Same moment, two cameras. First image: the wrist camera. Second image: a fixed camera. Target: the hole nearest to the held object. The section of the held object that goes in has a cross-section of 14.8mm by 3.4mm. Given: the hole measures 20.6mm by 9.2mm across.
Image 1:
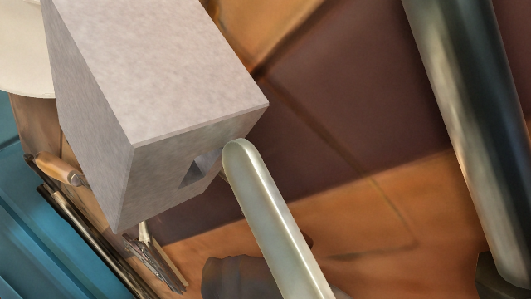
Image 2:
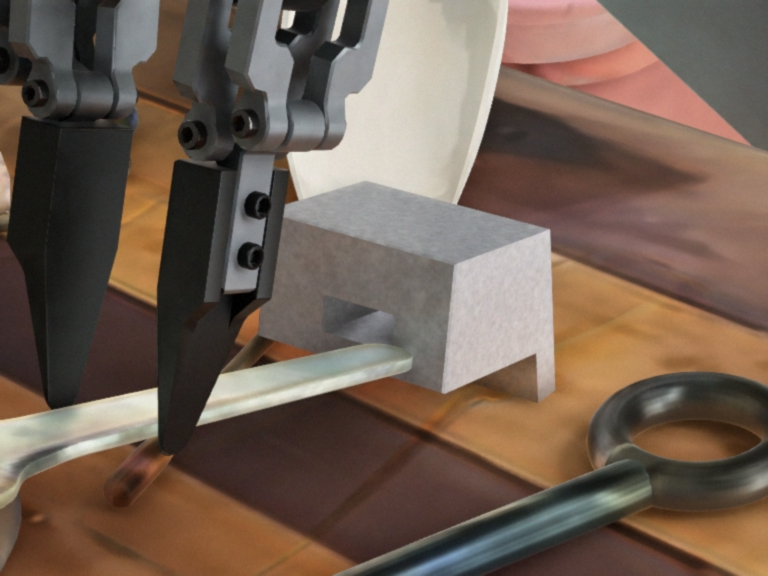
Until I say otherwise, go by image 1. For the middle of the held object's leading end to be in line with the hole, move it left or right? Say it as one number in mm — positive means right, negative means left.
-10.2
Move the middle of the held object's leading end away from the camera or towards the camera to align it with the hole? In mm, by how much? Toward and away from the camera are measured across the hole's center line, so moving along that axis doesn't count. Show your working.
Image 1: leading end at (230, 142), hole at (199, 169)
Image 2: leading end at (400, 354), hole at (357, 323)
Let g be the gap along the axis, d the offset away from image 1's camera, and s the offset to the right in image 1
s ≈ 10.2 mm
In image 1 it looks -2.0 mm out along the axis: 0.96 g + 0.26 d - 0.02 s = -2.0
In image 2 it looks -6.8 mm out along the axis: 0.61 g + 0.79 d + 0.02 s = -6.8
Solving: g = 0.7 mm, d = -9.4 mm
So: Away, 9.4 mm
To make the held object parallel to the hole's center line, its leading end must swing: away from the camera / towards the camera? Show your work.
If it were straight, the held object would be seen about 73° from end-on
It's seen about 75° from end-on
Its back end leans 75 - 73 = 2° away from the camera, so its leading end points towards the camera
So: Away
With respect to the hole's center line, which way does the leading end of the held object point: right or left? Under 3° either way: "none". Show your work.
Leading end at (230, 142)
30 mm back along its center line: (287, 256)
If it were straight, that would be at (298, 250)
The difference has a component of 12.8 px left
At about 4.43 px/mm, that's 12.8 / 4.43 = 2.9 mm
Its back end leans asin(2.9 / 30) = 6° that way, so its leading end points right
So: Right
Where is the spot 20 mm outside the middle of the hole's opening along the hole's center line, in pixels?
(238, 233)
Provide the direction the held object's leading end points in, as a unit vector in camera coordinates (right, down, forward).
[-0.46, -0.87, 0.18]
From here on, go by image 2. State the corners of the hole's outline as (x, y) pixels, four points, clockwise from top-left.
(323, 294), (395, 315), (391, 352), (320, 330)
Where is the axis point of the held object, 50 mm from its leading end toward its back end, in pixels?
(258, 388)
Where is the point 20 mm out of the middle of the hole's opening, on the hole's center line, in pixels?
(307, 342)
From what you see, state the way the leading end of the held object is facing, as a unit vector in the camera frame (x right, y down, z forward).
[0.62, -0.13, 0.77]
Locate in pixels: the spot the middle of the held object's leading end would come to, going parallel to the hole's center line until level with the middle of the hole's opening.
(402, 353)
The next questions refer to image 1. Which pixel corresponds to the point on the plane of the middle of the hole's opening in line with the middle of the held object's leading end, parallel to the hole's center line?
(228, 140)
